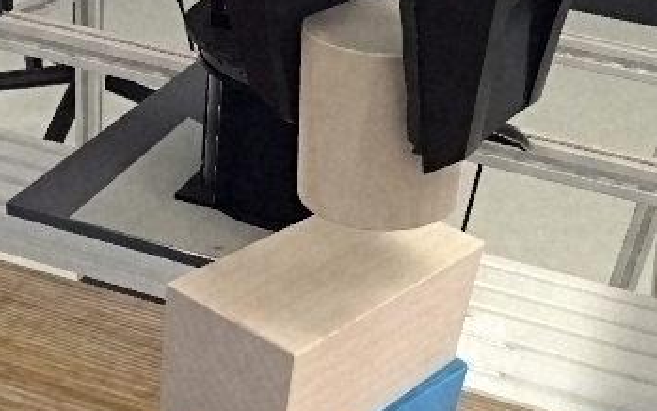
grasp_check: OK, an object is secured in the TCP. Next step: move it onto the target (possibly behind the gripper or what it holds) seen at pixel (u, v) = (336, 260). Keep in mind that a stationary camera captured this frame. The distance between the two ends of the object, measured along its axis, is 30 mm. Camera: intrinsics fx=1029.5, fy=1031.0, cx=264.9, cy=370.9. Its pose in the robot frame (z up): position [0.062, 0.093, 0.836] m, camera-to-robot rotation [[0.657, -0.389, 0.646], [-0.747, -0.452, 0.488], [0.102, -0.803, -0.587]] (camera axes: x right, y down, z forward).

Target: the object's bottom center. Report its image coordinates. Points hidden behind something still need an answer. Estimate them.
[377, 193]
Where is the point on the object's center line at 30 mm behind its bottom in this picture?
[390, 24]
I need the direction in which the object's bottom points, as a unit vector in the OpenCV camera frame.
[-0.01, 0.81, 0.59]
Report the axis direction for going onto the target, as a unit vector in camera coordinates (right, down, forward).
[-0.10, 0.80, 0.59]
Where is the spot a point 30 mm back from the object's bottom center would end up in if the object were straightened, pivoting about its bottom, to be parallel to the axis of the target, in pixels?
[408, 24]
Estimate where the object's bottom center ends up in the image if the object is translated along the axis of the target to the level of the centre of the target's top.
[364, 265]
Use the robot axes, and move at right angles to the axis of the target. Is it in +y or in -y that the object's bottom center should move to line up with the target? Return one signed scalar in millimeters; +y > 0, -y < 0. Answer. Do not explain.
+5
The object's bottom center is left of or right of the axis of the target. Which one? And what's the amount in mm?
Right, 5 mm
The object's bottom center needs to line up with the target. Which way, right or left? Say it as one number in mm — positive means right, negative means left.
-5
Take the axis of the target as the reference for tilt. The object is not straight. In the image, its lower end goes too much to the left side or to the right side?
right
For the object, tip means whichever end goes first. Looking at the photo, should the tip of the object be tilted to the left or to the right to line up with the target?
To the left.
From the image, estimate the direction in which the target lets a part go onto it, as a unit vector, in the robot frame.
[0.00, 0.00, -1.00]
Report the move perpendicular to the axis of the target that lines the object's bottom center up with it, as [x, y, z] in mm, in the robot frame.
[-2.7, 4.6, 0.0]
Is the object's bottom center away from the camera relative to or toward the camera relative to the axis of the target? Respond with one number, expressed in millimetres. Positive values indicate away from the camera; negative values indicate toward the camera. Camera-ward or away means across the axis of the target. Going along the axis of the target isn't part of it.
0
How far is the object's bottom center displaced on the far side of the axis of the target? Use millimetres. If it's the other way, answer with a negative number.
0
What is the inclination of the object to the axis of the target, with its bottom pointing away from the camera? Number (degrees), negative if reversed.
+1
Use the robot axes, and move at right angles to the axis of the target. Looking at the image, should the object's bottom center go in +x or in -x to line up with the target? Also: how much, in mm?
-x, 3 mm
